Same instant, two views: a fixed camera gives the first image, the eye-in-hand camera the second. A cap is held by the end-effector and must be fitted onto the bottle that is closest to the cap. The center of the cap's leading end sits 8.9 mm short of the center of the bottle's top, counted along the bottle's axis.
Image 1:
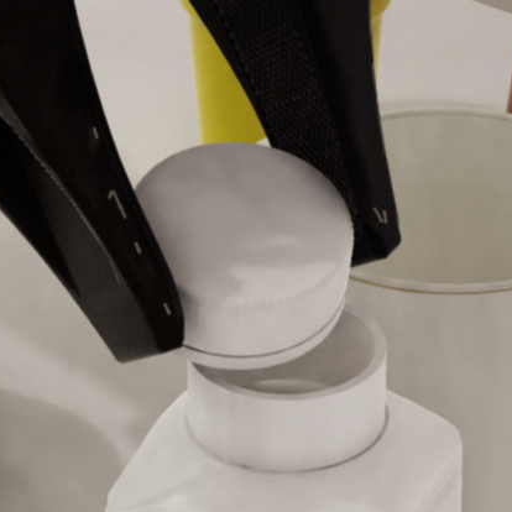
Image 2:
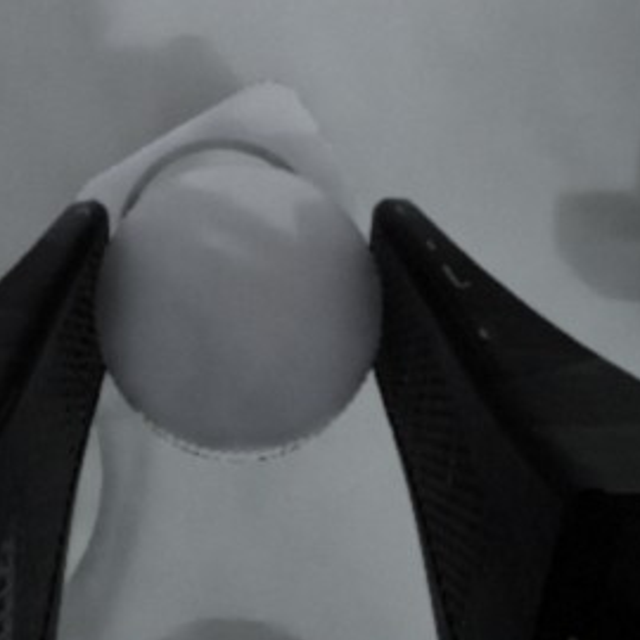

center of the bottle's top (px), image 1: [286, 345]
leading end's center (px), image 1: [232, 282]
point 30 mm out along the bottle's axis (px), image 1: [287, 202]
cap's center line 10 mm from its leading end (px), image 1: [236, 245]
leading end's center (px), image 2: [237, 317]
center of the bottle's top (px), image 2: [218, 242]
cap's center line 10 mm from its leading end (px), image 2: [237, 303]
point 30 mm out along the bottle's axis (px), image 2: [195, 241]
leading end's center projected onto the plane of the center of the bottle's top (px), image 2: [241, 313]
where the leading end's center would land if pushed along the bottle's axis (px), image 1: [232, 323]
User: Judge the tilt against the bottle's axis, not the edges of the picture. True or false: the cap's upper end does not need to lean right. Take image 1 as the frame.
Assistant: true
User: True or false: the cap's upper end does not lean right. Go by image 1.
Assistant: false
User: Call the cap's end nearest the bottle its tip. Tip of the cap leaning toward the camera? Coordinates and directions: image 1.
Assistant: No
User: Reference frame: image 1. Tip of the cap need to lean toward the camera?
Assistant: Yes
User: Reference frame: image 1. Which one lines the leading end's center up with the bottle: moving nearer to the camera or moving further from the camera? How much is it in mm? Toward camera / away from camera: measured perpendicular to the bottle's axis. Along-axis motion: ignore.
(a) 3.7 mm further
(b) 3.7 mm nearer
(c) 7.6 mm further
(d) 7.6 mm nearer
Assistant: d
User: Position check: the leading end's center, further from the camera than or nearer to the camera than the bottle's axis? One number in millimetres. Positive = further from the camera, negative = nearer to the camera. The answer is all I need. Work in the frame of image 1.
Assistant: 7.6
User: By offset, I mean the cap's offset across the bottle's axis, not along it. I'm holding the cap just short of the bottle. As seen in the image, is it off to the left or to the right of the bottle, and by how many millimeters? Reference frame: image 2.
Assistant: To the right, 3.9 mm
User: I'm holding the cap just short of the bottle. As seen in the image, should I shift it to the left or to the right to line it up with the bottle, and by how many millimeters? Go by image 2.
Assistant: To the left, 3.9 mm
